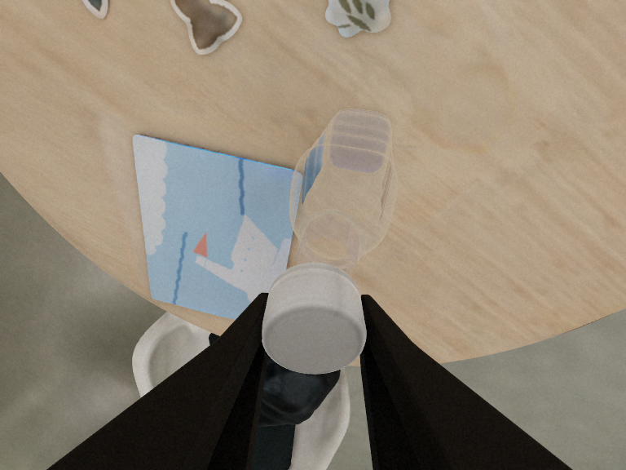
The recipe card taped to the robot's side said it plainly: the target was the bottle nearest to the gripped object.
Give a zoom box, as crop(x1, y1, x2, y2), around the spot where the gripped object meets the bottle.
crop(240, 190, 430, 380)
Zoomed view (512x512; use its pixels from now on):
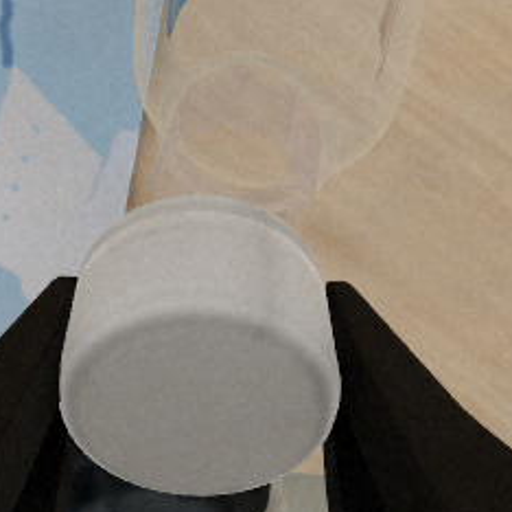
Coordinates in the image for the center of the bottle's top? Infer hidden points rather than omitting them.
(229, 189)
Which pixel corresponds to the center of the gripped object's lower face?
(200, 283)
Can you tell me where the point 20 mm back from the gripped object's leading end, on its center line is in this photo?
(198, 402)
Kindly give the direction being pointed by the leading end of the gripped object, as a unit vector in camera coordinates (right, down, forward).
[0.02, -0.51, 0.86]
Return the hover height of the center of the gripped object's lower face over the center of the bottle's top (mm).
24.9 mm
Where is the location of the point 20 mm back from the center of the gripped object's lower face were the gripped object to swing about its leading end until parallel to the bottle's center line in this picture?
(168, 399)
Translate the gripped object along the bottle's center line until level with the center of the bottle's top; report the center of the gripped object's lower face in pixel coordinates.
(229, 179)
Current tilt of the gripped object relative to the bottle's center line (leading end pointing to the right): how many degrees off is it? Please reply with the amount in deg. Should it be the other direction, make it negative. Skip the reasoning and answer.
-10
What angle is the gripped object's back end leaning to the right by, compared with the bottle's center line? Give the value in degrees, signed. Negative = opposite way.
10
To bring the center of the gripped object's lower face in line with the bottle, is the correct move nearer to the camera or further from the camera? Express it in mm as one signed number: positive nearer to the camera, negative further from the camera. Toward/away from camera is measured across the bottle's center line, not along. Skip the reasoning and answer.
-2.0
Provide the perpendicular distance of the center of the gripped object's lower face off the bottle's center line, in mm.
2.1 mm
